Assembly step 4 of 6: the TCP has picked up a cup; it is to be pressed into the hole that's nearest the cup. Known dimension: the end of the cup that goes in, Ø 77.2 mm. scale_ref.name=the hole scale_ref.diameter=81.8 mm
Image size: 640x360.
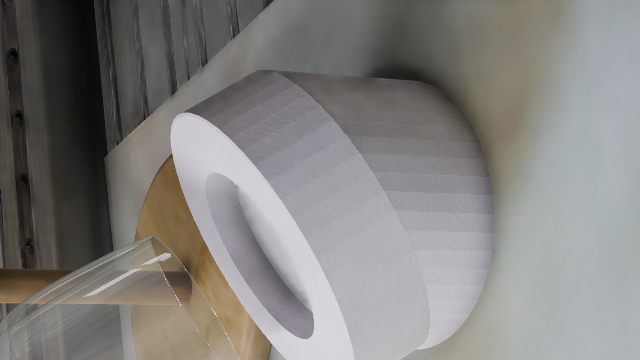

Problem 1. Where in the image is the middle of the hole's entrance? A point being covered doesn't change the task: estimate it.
(258, 256)
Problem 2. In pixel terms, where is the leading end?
(196, 306)
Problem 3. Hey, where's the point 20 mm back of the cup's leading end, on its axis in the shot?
(157, 331)
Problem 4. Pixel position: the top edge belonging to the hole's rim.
(208, 174)
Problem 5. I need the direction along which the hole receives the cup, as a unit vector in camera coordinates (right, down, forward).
[0.81, -0.49, 0.32]
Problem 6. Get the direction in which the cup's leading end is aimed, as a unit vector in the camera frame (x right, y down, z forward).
[0.82, -0.52, 0.23]
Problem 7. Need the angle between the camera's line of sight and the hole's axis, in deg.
74.3
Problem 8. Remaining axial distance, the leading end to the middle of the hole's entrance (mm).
31.5 mm
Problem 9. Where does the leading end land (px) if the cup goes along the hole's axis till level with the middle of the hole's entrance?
(257, 269)
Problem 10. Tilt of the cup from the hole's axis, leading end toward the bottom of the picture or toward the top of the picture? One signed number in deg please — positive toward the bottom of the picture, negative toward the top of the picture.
-1.5
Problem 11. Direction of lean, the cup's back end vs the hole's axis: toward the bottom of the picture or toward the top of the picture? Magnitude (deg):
1.5° down
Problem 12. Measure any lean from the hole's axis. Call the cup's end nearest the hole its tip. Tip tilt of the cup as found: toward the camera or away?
As found, the tip is tilted 5.0° toward the camera.
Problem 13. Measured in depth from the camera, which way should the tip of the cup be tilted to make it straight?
Away from the camera
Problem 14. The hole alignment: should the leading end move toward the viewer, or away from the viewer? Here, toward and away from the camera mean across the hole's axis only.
toward
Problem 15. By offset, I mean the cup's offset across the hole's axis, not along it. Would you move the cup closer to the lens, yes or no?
Yes
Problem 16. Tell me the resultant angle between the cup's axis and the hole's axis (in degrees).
5.2
